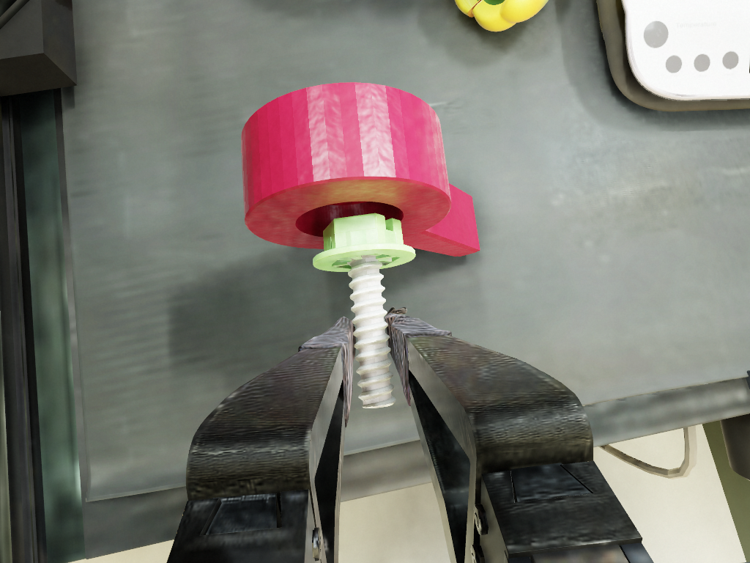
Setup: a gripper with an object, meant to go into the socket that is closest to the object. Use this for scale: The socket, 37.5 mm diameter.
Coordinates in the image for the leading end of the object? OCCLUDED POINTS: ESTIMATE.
[361, 225]
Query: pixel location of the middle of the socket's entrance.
[350, 221]
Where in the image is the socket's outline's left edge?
[296, 226]
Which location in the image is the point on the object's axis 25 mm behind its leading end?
[367, 298]
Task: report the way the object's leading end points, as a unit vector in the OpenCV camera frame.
[-0.09, -0.98, 0.15]
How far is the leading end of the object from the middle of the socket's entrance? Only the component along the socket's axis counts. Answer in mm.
2.7 mm
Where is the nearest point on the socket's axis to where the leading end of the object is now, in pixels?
[350, 229]
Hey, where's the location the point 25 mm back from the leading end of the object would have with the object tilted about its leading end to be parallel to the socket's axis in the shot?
[368, 297]
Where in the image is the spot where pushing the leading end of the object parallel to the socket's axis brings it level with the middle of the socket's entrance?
[360, 217]
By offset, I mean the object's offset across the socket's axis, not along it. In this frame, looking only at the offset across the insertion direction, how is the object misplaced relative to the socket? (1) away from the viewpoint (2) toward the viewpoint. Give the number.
2
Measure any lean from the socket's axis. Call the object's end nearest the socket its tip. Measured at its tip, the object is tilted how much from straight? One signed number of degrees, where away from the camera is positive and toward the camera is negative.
-1.8°
